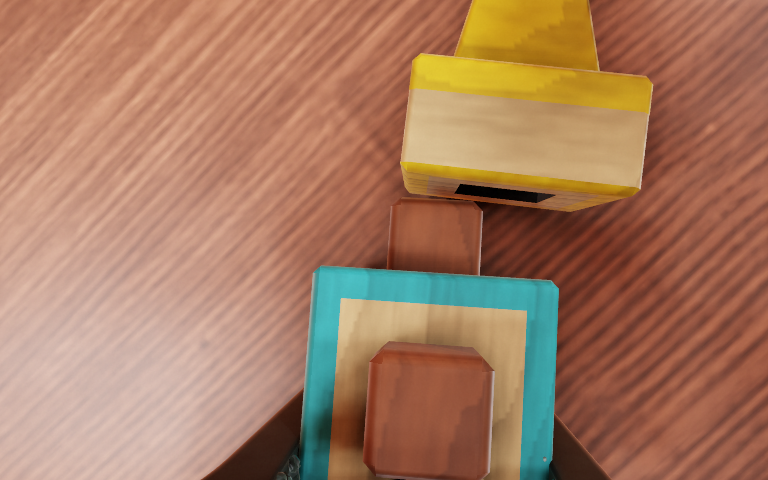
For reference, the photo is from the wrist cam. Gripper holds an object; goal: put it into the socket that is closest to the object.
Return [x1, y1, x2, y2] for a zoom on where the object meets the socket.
[200, 90, 590, 480]
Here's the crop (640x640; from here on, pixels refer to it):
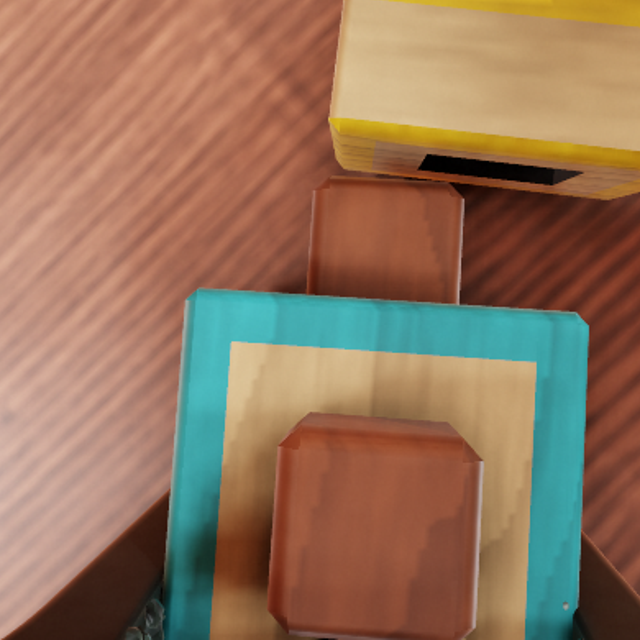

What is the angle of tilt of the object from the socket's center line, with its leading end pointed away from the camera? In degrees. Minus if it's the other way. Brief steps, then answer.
Leading end at (387, 187)
30 mm back along its center line: (368, 508)
If it were straight, that would be at (349, 501)
The difference has a component of 5.8 px nearer to the camera
At about 2.78 px/mm, that's 5.8 / 2.78 = 2.1 mm
Its rear end leans asin(2.1 / 30) = 4° that way, so its leading end points further from the camera
Answer: 4

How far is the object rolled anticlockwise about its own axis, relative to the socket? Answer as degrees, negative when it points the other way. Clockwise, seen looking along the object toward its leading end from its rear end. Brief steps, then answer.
Across its leading end, its midline runs from (316, 183) to (458, 191)
Matched to the socket, that would run from (316, 183) to (458, 192)
So it's rolled about 1° anticlockwise
Answer: 1

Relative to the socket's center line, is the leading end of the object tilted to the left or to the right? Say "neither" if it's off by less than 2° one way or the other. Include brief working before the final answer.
Leading end at (387, 187)
30 mm back along its center line: (368, 508)
If it were straight, that would be at (349, 501)
The difference has a component of 20.9 px to the right
At about 10.73 px/mm, that's 20.9 / 10.73 = 1.9 mm
Its rear end leans asin(1.9 / 30) = 4° that way, so its leading end points to the left
Answer: Left

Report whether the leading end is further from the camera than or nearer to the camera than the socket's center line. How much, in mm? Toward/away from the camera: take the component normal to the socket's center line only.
Nearer, 2.1 mm

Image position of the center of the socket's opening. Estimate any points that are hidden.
(494, 171)

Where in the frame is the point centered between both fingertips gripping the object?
(365, 527)

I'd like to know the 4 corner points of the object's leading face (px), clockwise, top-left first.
(313, 171), (467, 180), (451, 202), (319, 194)

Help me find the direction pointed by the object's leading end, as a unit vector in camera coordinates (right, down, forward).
[0.07, -0.99, 0.09]

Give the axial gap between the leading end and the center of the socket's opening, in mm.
2.9 mm

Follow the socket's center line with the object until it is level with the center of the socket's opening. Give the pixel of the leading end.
(391, 157)
